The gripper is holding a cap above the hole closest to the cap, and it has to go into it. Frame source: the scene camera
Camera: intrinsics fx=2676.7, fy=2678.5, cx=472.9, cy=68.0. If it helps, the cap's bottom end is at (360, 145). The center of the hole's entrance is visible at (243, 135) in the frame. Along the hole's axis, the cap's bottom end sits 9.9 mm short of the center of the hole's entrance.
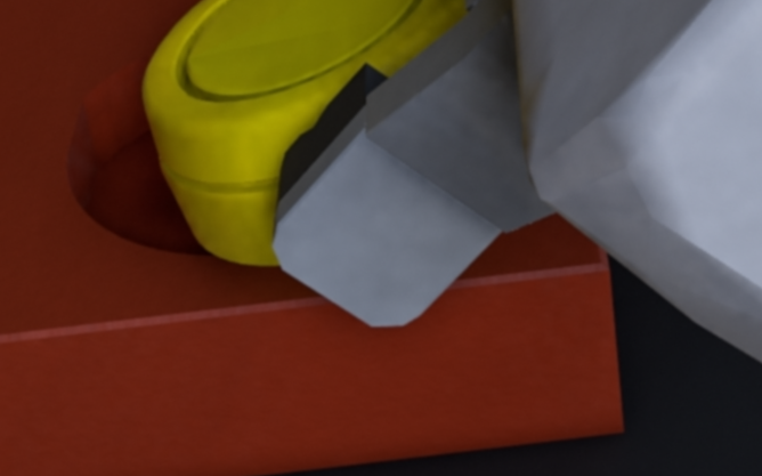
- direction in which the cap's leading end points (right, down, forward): [0.38, 0.81, 0.46]
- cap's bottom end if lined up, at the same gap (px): (231, 69)
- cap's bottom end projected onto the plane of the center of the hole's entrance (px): (371, 213)
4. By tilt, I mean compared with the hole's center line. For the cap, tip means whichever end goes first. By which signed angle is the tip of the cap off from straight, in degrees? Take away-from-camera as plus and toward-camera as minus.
-8°
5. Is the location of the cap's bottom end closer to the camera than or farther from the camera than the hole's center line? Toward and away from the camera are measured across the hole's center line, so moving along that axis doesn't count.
closer
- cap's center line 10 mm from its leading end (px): (325, 74)
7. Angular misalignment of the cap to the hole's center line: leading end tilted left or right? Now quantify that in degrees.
16° right
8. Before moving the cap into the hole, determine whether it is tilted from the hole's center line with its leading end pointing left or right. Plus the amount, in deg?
16° right
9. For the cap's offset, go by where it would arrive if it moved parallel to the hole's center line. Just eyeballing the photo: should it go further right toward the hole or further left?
It should go further left.
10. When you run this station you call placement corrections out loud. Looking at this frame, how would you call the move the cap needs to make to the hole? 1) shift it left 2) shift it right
1
